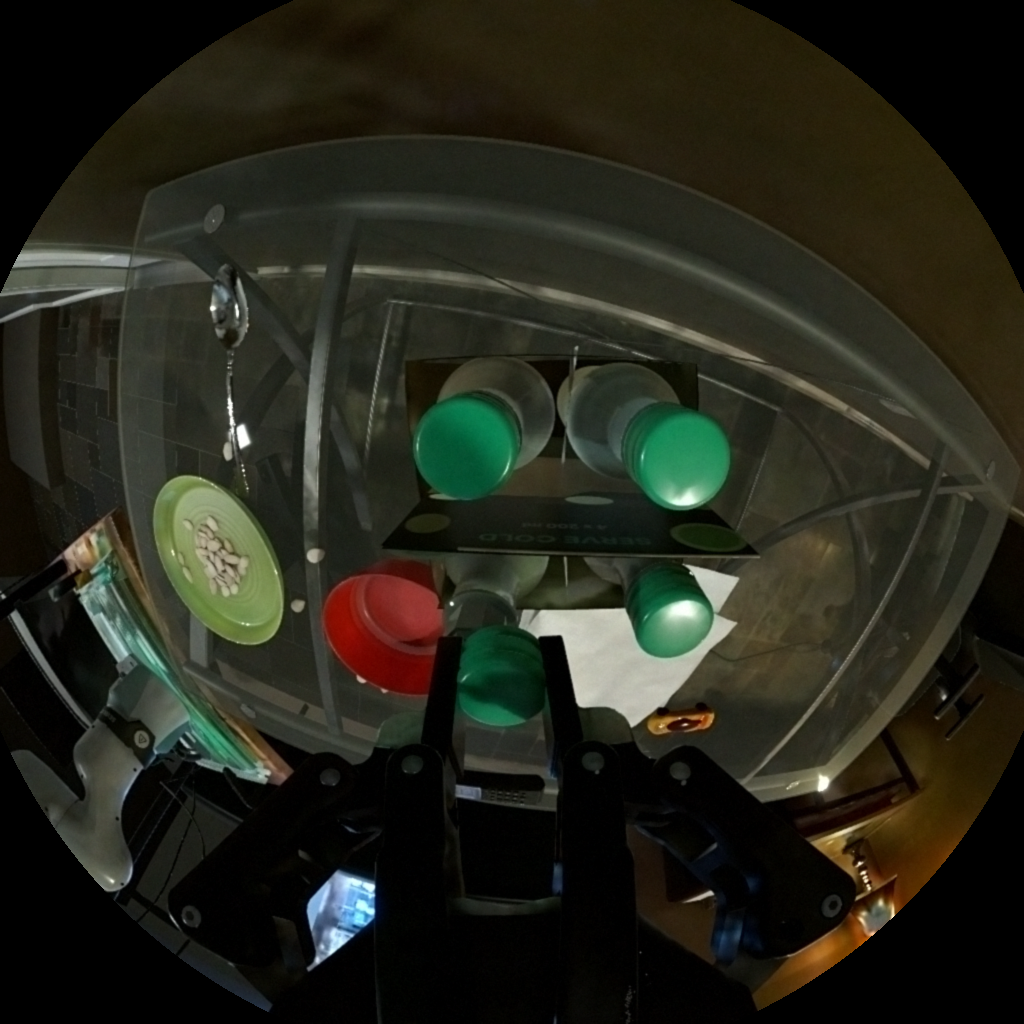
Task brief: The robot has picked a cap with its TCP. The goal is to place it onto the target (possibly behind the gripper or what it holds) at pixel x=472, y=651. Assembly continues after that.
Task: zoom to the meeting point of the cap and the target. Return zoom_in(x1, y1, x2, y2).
zoom_in(390, 550, 610, 770)
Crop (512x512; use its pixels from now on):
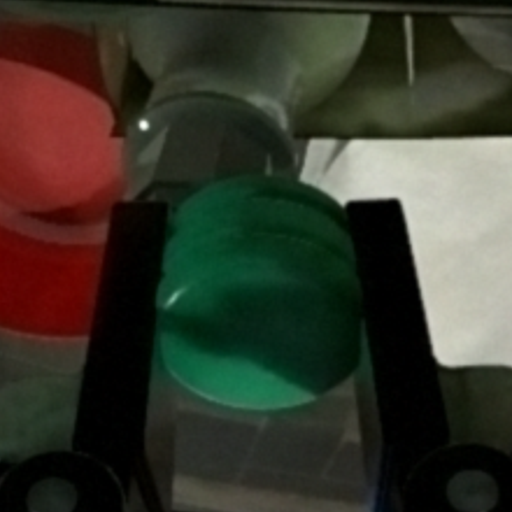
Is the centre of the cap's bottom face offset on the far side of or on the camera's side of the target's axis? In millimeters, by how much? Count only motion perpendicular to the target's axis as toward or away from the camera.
camera's side, 3.1 mm
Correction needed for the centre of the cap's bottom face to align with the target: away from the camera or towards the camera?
away
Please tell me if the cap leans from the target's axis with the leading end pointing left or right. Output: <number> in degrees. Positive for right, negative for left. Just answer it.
-4
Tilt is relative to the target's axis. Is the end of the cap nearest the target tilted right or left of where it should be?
left
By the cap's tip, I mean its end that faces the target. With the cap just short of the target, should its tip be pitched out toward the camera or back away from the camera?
Out toward the camera
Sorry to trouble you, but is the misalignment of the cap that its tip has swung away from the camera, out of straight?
Yes
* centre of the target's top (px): [192, 235]
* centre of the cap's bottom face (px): [262, 253]
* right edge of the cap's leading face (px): [360, 264]
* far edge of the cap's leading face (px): [248, 323]
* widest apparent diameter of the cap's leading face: 200 px
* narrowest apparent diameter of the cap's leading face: 151 px
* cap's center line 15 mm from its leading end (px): [261, 335]
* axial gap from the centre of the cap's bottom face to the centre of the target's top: 4.4 mm
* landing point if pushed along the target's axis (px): [265, 231]
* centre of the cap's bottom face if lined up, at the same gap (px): [187, 258]
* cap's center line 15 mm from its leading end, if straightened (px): [251, 340]
